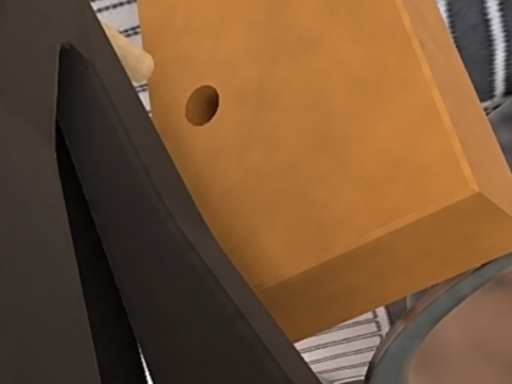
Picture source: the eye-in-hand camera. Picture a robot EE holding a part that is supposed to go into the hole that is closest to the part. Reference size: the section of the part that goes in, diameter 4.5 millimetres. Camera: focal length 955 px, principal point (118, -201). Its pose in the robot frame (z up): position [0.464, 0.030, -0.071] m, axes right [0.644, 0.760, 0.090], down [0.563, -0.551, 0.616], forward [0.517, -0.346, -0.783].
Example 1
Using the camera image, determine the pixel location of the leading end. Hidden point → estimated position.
(143, 69)
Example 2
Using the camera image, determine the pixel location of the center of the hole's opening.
(202, 105)
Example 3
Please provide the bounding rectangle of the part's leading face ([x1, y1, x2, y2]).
[130, 54, 156, 85]
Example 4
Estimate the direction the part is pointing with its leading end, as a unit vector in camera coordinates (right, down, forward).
[0.59, 0.56, 0.58]
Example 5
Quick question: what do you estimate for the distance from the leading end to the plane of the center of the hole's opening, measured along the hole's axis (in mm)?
11.0
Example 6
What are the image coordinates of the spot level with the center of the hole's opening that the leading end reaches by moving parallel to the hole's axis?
(192, 102)
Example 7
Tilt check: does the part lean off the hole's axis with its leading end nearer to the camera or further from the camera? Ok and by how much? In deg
4.6° further
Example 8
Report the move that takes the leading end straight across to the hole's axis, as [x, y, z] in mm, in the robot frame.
[0.0, 1.5, 1.2]
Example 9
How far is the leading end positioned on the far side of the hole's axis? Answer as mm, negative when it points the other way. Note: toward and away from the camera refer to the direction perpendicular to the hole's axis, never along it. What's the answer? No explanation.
1.9
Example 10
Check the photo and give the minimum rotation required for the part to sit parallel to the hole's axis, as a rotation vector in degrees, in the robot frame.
[0, -3, 3]
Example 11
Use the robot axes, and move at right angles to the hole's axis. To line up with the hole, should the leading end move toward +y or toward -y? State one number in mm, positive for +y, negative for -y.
1.5
